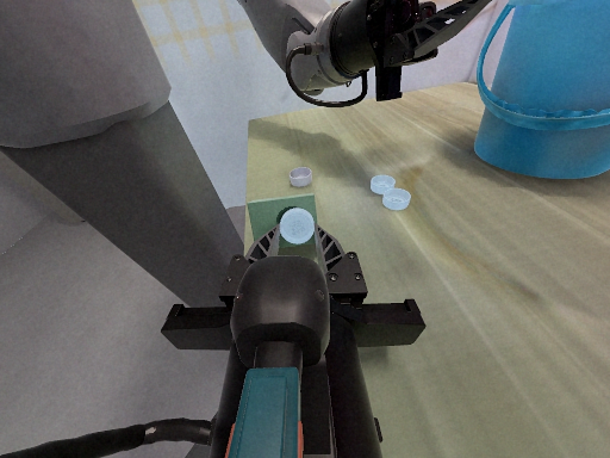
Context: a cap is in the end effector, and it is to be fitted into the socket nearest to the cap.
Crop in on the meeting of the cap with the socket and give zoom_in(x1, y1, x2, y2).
zoom_in(230, 160, 350, 280)
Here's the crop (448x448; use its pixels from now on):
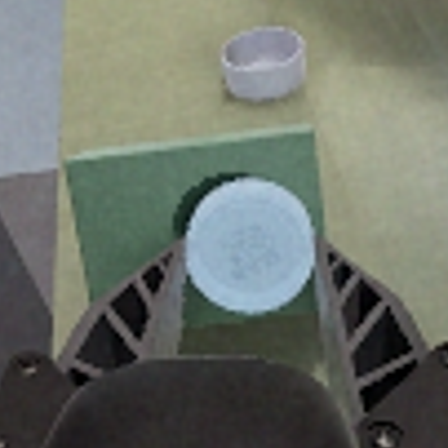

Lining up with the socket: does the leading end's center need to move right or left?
Left

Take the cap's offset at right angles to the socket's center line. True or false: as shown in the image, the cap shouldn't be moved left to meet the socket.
False

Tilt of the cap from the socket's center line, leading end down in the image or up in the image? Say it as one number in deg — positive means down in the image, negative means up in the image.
-4

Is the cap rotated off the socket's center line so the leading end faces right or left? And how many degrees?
1° right
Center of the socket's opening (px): (233, 235)
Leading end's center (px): (251, 239)
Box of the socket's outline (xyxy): [171, 173, 294, 294]
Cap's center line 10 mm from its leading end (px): (249, 251)
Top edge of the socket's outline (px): (232, 173)
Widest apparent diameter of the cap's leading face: 124 px
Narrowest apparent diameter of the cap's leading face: 118 px
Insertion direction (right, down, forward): [-0.03, -0.23, 0.97]
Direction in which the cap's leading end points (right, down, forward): [0.00, -0.31, 0.95]

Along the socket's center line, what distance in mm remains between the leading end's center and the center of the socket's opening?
Hard to tell when looking along the axis: about 0 to 19 mm. A look from the side would help.
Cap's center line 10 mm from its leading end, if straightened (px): (250, 248)
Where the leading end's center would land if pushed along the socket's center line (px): (251, 235)
